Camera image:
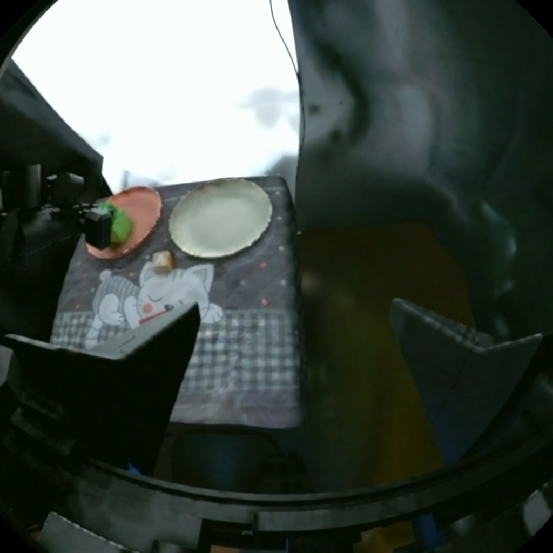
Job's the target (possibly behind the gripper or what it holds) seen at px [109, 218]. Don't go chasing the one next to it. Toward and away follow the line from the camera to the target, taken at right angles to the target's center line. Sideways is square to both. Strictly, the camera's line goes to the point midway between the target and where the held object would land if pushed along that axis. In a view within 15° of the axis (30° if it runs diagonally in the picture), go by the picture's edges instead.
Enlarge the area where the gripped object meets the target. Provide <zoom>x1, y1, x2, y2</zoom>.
<zoom>70, 170, 170, 270</zoom>
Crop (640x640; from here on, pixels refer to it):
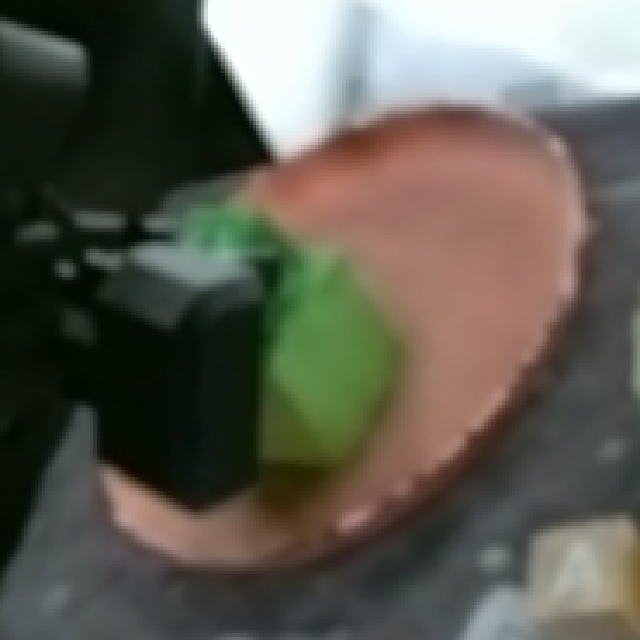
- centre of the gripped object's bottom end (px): [256, 299]
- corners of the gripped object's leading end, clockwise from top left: [238, 254], [310, 257], [275, 346], [203, 341]
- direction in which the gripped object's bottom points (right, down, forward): [-0.03, 0.28, 0.96]
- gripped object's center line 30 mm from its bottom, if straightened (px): [210, 238]
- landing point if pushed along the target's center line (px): [264, 310]
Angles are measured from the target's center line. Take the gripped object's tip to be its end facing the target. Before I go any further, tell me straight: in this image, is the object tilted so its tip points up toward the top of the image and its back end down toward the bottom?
Yes
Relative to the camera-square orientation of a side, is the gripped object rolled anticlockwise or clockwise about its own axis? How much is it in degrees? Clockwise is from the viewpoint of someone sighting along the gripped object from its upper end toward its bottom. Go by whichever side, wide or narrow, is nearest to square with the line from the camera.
anticlockwise, 28°
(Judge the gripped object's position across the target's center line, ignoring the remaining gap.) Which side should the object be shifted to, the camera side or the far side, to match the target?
The far side, 6.1 mm.
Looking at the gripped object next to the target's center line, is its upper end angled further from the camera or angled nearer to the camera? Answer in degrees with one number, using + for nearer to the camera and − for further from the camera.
9
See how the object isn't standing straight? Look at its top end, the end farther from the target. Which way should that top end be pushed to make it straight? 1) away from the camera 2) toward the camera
1
